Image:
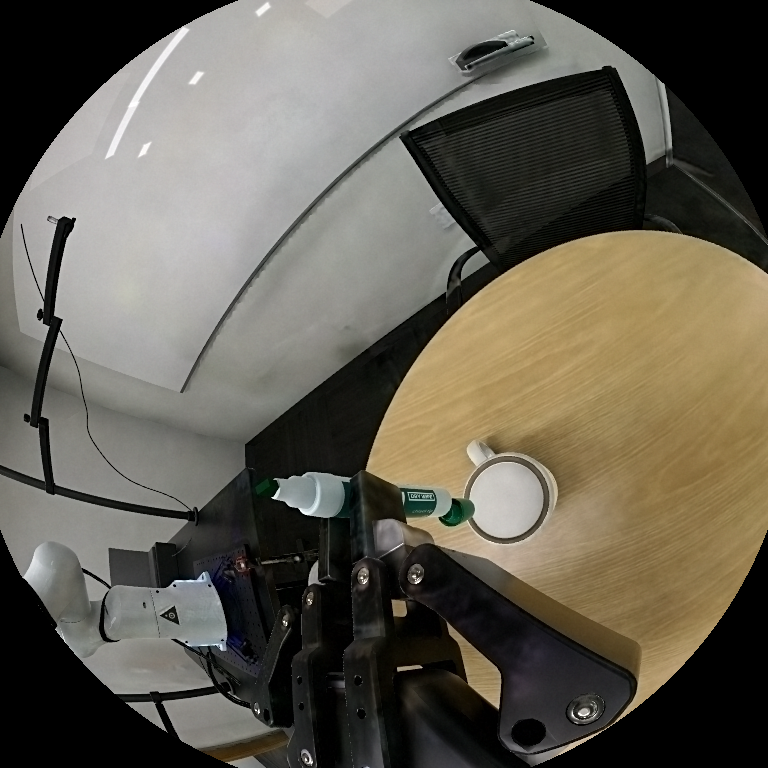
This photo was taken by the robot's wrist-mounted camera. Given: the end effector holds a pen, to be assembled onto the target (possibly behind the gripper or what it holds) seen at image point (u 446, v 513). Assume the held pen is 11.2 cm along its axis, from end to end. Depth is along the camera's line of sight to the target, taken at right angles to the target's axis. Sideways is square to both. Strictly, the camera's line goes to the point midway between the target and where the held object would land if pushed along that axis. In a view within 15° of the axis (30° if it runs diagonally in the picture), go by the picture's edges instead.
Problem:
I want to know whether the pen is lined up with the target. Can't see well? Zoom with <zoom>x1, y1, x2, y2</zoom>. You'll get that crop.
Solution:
<zoom>390, 450, 490, 550</zoom>
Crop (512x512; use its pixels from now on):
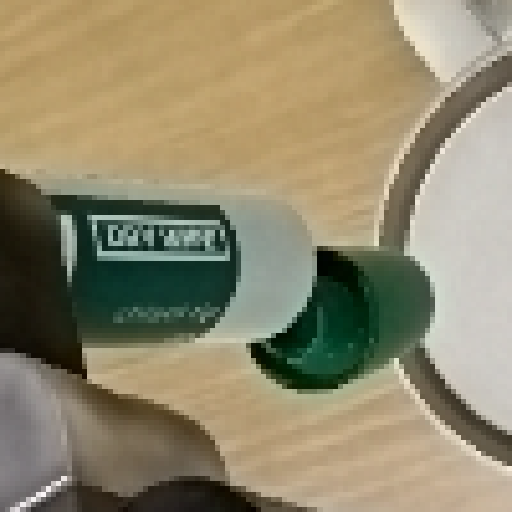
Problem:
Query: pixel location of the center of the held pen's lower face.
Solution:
(249, 265)
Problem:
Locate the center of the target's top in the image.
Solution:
(289, 324)
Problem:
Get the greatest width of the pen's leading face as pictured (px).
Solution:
151 px
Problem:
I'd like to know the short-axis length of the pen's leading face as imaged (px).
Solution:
133 px
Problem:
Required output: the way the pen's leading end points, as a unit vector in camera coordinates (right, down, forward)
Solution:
[0.65, 0.34, 0.68]
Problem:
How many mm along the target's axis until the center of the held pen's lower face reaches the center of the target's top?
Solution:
5.1 mm
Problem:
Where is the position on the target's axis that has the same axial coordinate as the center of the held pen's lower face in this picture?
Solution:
(270, 328)
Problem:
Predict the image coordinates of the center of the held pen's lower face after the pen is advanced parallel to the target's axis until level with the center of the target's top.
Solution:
(269, 263)
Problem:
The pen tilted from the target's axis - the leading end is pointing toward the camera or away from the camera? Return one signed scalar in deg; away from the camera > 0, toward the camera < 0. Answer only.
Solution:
-1
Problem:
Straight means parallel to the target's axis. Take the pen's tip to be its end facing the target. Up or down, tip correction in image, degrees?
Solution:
Up 4°
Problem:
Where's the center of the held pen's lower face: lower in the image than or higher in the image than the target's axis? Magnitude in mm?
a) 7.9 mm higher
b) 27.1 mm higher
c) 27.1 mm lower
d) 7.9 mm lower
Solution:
a
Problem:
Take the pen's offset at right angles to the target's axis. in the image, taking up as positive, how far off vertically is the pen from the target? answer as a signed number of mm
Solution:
+7.9 mm
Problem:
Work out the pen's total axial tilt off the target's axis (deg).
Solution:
4°
